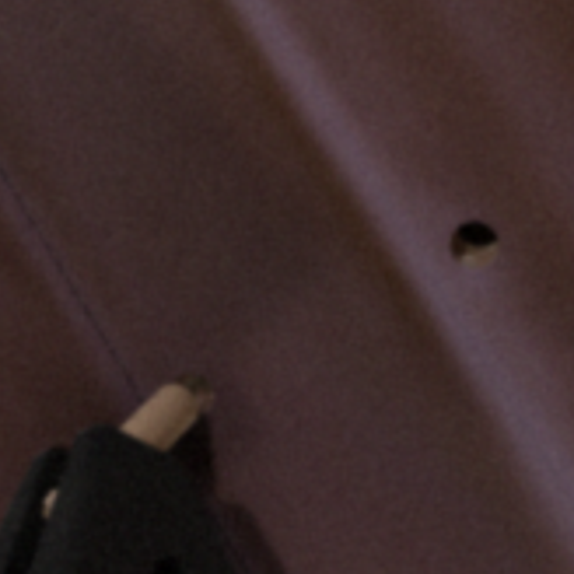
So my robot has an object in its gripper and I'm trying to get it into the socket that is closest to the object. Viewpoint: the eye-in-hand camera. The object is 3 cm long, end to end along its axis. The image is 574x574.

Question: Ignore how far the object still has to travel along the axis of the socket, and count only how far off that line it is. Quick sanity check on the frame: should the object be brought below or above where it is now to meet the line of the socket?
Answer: Above
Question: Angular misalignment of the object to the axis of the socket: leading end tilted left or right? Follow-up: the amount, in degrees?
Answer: right, 7 degrees
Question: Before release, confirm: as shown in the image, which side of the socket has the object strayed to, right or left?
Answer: Left
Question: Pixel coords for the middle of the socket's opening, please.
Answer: [192, 394]
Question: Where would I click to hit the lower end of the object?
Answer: [179, 403]
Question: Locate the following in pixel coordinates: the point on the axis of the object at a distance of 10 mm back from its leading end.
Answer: [145, 437]
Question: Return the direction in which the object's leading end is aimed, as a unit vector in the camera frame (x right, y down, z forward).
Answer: [0.44, -0.23, 0.87]
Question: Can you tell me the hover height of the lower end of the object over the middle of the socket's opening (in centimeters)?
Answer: 0.1 cm
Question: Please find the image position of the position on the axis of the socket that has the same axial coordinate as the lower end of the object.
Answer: [189, 397]
